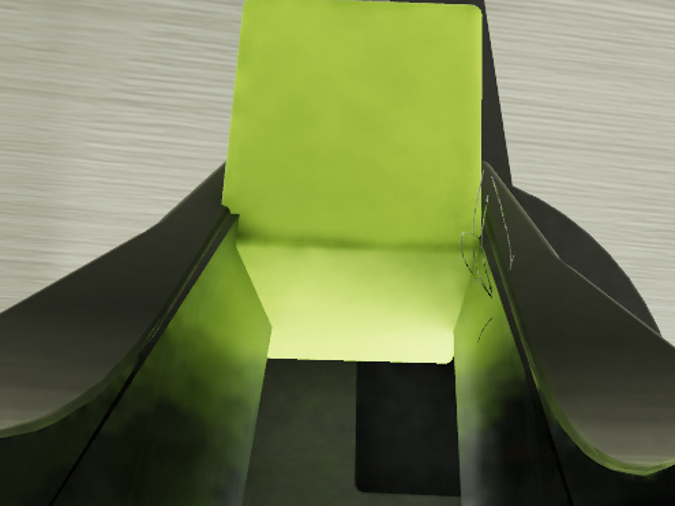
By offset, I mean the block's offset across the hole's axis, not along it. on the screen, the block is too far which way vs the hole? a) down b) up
b
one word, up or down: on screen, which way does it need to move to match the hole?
down
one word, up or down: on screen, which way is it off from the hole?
up
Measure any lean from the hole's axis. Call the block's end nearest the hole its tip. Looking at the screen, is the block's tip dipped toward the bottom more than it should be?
No
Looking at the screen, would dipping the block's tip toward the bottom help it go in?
Yes
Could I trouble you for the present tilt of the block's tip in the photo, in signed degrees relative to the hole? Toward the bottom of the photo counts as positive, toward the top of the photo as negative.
-9°
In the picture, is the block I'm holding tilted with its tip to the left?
No
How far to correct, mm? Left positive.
-20.0 mm
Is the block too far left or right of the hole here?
left
